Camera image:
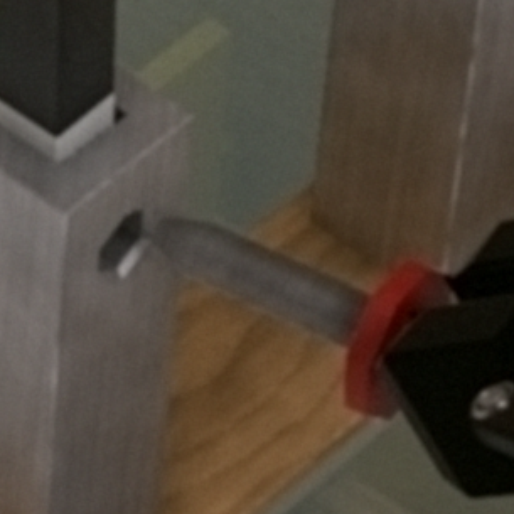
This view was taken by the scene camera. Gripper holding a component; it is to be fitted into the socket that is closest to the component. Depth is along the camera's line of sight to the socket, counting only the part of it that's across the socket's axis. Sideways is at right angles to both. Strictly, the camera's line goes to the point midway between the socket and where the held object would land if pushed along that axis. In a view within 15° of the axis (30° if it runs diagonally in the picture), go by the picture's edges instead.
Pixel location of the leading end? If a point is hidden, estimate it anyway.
(158,230)
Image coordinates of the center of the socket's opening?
(124,245)
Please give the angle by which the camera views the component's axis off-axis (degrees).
66
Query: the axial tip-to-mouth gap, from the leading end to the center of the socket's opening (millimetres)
4.7
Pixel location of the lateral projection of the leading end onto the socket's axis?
(158,268)
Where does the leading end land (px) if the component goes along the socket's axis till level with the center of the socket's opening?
(124,207)
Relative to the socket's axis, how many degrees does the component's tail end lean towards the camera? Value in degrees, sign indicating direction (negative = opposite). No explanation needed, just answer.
-1
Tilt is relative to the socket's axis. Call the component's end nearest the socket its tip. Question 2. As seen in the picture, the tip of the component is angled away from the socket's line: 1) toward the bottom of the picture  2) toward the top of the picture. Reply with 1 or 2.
1
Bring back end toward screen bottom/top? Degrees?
Toward screen bottom, 9°
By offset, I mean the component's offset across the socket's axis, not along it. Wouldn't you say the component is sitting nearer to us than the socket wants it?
Yes
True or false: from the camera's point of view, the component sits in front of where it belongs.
True
